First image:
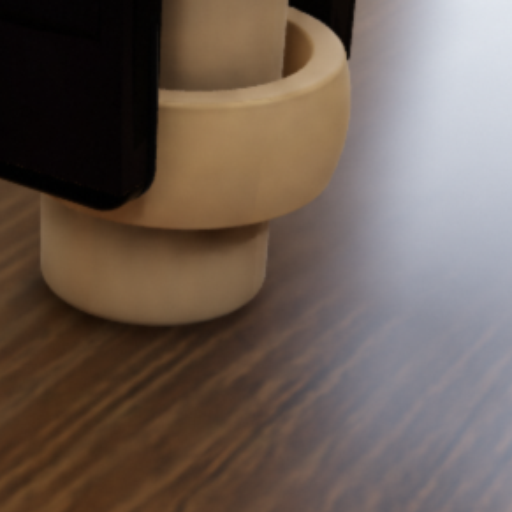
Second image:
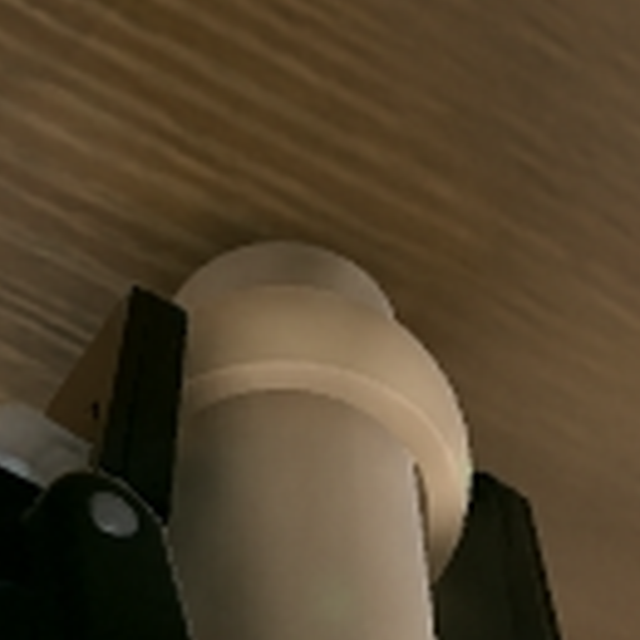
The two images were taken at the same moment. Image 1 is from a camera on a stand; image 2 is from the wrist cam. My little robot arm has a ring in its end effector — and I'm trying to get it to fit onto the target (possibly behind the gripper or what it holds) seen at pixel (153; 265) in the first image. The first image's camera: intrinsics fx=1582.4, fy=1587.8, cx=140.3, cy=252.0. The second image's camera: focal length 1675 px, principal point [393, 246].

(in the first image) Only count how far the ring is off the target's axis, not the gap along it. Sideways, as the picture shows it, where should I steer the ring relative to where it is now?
Further left
